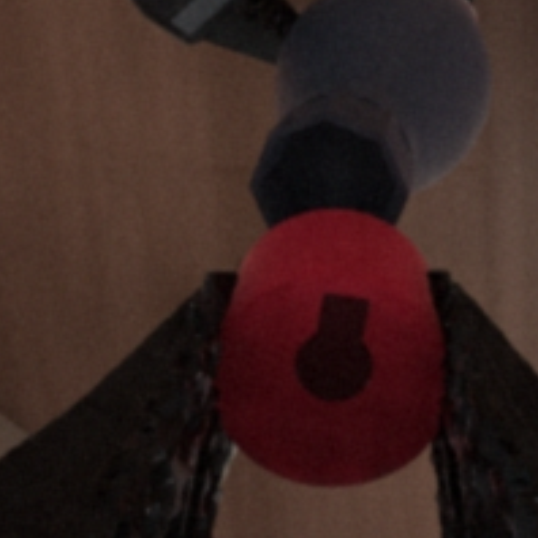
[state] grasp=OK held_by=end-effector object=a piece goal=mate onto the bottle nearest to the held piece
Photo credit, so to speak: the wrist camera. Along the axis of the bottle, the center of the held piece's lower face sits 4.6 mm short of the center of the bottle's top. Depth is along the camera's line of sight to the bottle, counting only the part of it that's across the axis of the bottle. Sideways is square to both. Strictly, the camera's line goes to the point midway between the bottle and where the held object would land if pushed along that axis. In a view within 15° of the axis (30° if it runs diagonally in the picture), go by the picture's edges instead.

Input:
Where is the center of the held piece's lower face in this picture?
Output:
(335, 300)
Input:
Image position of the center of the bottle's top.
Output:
(327, 190)
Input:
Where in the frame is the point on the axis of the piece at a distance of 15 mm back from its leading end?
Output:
(331, 366)
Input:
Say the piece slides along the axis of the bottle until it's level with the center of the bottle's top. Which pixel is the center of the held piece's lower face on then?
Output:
(340, 284)
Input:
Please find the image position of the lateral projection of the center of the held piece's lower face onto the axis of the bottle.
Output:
(321, 202)
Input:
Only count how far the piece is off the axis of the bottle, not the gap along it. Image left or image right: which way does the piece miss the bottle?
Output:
Image right
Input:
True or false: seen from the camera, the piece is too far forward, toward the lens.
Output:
False
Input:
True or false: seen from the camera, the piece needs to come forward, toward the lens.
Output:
True
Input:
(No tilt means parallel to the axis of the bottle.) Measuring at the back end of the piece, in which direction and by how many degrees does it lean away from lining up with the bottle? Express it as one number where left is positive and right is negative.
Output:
-9°
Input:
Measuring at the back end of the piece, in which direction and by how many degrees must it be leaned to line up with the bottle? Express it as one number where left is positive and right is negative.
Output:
+9°
